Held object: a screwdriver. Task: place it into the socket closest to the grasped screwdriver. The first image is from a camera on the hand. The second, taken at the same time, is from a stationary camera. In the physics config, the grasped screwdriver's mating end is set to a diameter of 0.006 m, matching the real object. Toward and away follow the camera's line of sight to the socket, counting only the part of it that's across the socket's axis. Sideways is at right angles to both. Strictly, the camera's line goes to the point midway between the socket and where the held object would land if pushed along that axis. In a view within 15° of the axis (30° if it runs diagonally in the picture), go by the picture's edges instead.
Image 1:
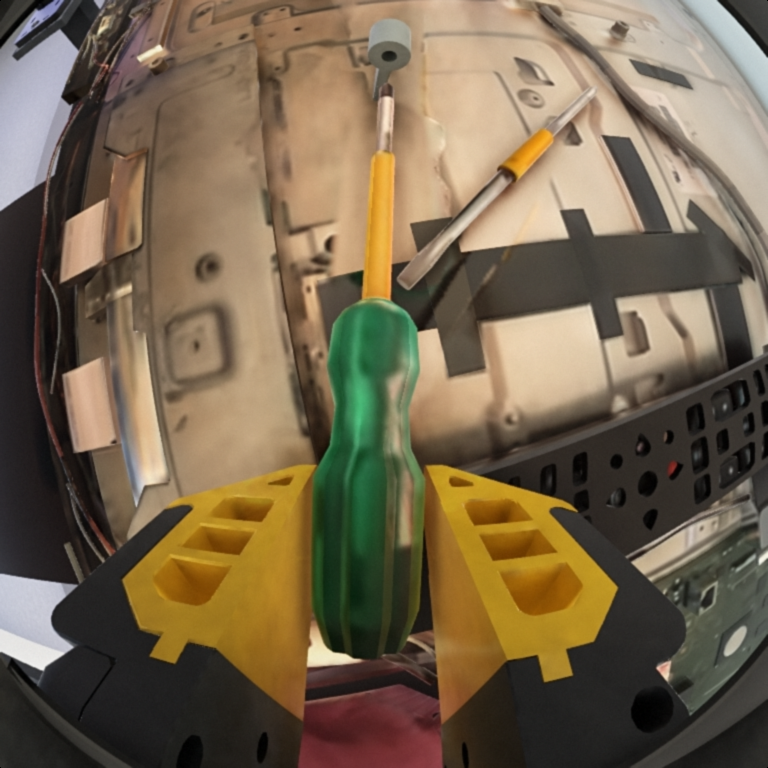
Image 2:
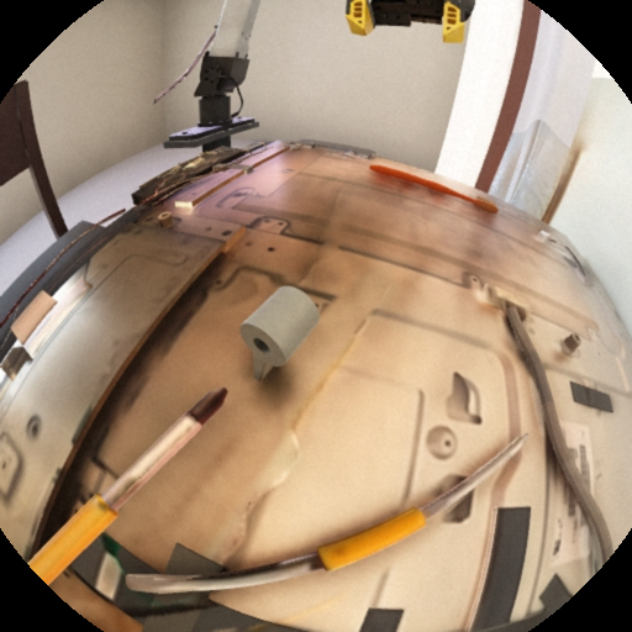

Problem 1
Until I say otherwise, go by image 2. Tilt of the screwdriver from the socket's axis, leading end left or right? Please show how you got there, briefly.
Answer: Leading end at [225, 389]
30 mm back along its center line: [152, 460]
If it were straight, that would be at [159, 465]
The difference has a component of 8.6 px left
At about 3.85 px/mm, that's 8.6 / 3.85 = 2.2 mm
Its back end leans asin(2.2 / 30) = 4° that way, so its leading end points right
Answer: right
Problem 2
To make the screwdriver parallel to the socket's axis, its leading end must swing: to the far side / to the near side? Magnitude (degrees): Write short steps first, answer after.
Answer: Leading end at [225, 389]
30 mm back along its center line: [152, 460]
If it were straight, that would be at [159, 465]
The difference has a component of 3.1 px to the near side
At about 0.65 px/mm, that's 3.1 / 0.65 = 4.8 mm
Its back end leans asin(4.8 / 30) = 9° that way, so its leading end points to the far side
Answer: 9 deg to the near side
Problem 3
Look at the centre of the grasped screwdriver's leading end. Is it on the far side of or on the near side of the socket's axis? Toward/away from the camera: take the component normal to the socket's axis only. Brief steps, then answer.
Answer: Image 2: leading end at [225, 389], socket at [261, 346]
Image 1: leading end at [387, 84], socket at [389, 56]
Let g be the gap along the axis, d the offset away from image 2's camera, and s the offset to the right in image 2
s ≈ 0.7 mm
In image 2 it looks 16.9 mm out along the axis: 0.92 g + 0.4 d = 16.9
In image 1 it looks 12.6 mm out along the axis: 0.61 g + 0.73 d + 0.32 s = 12.6
Solving: g = 17.3 mm, d = 2.5 mm
Answer: far side
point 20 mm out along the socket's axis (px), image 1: [387, 84]
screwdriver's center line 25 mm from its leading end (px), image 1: [385, 117]
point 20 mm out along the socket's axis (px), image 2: [218, 393]
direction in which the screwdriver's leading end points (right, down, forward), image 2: [0.49, -0.49, 0.72]
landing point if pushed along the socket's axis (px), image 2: [261, 349]
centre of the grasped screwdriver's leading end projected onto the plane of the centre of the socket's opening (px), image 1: [388, 60]
